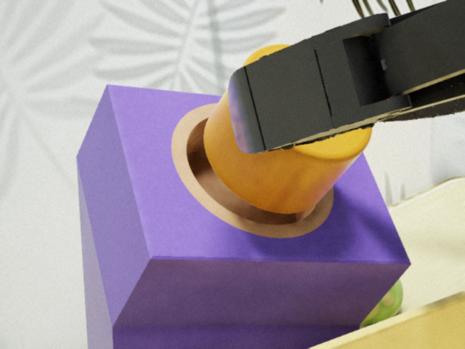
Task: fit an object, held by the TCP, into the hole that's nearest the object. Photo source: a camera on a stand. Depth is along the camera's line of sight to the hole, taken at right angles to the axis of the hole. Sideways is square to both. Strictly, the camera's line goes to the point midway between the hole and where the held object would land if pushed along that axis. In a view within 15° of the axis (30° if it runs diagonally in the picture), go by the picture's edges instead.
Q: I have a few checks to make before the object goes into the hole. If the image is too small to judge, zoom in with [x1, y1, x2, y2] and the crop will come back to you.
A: [140, 0, 380, 240]
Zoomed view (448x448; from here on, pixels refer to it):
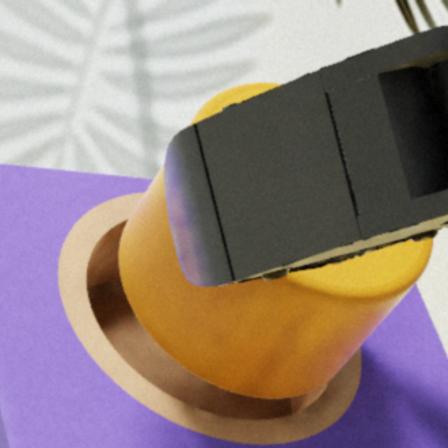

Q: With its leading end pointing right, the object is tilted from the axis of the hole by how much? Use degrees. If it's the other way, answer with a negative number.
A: -3.8

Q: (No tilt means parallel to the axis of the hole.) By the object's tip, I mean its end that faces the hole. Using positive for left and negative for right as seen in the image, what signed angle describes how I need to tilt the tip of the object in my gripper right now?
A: -3.8°
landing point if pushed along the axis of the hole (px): (226, 306)
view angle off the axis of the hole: 48.9 degrees

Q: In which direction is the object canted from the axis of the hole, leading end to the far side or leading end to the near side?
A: far side

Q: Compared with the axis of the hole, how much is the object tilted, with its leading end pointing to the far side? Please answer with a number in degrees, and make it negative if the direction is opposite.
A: 3.8
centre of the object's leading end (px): (234, 293)

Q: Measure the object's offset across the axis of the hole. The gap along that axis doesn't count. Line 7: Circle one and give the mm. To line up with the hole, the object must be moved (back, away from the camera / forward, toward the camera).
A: Forward, toward the camera, 4 mm
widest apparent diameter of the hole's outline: 270 px
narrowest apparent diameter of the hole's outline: 177 px
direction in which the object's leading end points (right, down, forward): [-0.41, 0.56, 0.72]
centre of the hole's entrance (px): (213, 312)
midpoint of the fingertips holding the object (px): (281, 226)
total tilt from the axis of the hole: 5.4 degrees
